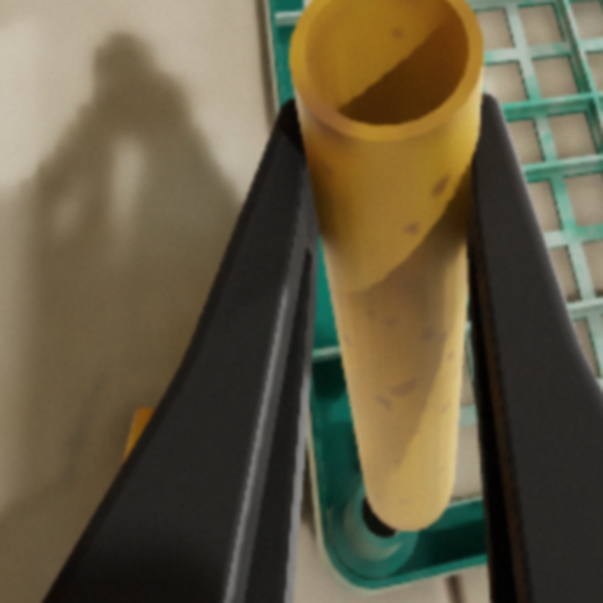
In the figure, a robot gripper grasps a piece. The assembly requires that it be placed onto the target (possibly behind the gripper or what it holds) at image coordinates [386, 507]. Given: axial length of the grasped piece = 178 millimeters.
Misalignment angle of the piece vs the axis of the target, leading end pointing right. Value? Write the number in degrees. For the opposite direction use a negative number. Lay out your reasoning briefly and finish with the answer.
Leading end at [409, 476]
50 mm back along its center line: [406, 411]
If it were straight, that would be at [447, 427]
The difference has a component of 40.9 px left
At about 5.35 px/mm, that's 40.9 / 5.35 = 7.6 mm
Its rear end leans asin(7.6 / 50) = 9° that way, so its leading end points right
Final answer: +9

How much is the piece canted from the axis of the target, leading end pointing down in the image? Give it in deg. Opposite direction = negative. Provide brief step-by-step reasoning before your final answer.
Leading end at [409, 476]
50 mm back along its center line: [406, 411]
If it were straight, that would be at [447, 427]
The difference has a component of 15.3 px up in the image
At about 6.28 px/mm, that's 15.3 / 6.28 = 2.4 mm
Its rear end leans asin(2.4 / 50) = 3° that way, so its leading end points down in the image
Final answer: +3

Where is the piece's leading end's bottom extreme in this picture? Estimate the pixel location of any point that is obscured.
[408, 531]

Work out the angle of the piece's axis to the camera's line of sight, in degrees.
12°

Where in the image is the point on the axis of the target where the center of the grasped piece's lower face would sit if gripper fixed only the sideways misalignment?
[406, 480]

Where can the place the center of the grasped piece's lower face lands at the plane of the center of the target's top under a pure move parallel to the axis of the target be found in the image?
[388, 504]
